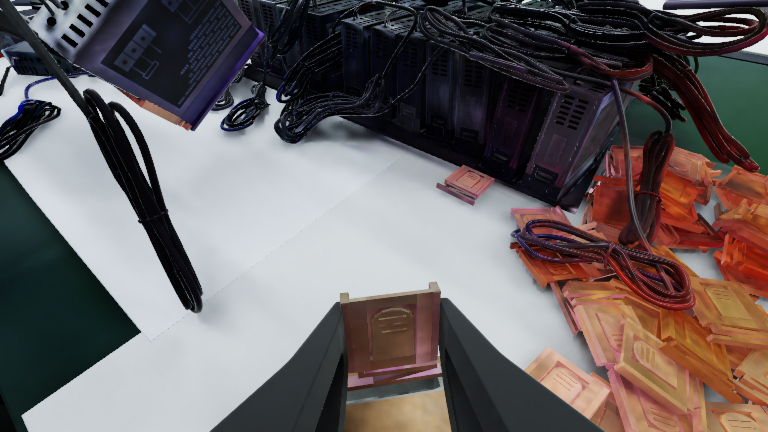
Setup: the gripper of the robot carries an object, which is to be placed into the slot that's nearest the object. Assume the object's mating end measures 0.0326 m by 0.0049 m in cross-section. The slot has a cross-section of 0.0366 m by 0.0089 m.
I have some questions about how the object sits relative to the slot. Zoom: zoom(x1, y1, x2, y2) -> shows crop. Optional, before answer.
zoom(260, 192, 500, 432)
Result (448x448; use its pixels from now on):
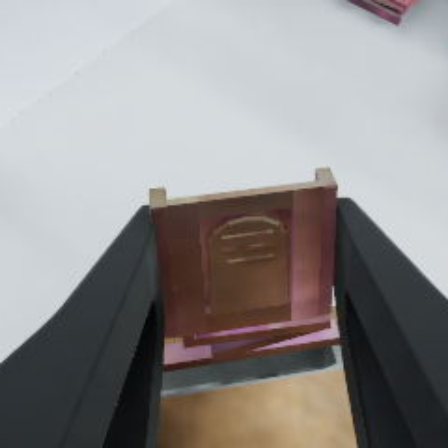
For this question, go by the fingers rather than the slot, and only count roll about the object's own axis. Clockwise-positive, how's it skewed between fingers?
-8°
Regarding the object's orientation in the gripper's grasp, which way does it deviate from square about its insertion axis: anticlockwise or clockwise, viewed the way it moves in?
Anticlockwise
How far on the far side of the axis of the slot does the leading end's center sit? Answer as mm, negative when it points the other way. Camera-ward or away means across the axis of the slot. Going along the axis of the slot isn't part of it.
0
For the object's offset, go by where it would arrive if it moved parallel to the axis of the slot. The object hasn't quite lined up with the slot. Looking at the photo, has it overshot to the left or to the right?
It has overshot to the right.
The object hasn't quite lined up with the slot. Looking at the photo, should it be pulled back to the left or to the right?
It should be pulled back to the left.
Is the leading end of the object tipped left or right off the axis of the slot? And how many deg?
0 degrees
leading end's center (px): [248, 349]
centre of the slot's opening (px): [232, 360]
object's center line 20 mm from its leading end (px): [245, 265]
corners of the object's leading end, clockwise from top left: [156, 353], [333, 326], [340, 345], [157, 373]
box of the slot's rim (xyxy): [130, 325, 338, 400]
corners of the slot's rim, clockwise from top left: [130, 355], [324, 325], [338, 366], [130, 400]
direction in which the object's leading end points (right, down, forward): [0.03, 0.90, 0.44]
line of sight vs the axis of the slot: 38 degrees
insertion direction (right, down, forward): [0.04, 0.90, 0.44]
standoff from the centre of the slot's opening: 3 mm
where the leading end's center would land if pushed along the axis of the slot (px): [248, 361]
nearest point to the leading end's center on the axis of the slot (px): [232, 348]
